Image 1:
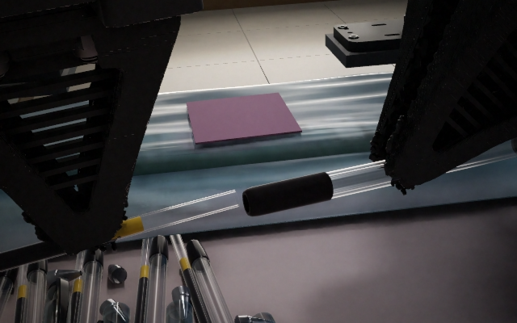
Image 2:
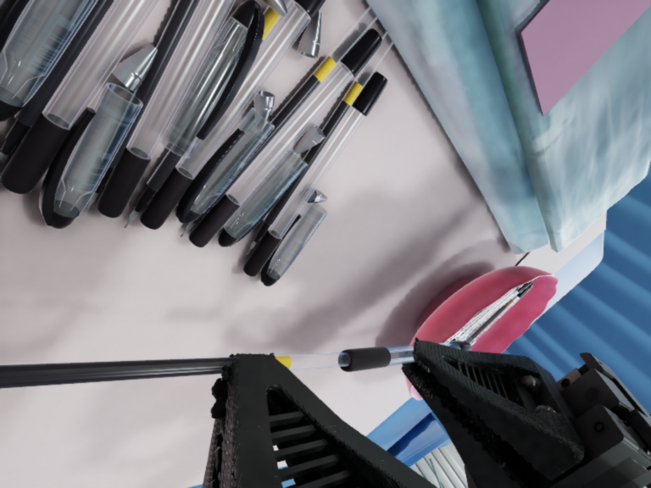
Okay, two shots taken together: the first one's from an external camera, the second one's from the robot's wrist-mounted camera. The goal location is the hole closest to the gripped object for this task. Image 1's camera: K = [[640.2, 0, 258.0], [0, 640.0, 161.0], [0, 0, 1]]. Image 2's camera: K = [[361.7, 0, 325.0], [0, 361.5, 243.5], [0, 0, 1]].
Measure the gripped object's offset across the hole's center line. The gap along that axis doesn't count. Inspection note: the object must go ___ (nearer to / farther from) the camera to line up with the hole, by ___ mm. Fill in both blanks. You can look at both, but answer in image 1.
Nearer to, 1.7 mm

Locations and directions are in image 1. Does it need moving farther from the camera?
No.

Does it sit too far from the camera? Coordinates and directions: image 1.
Yes.

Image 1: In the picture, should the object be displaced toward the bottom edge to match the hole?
Yes
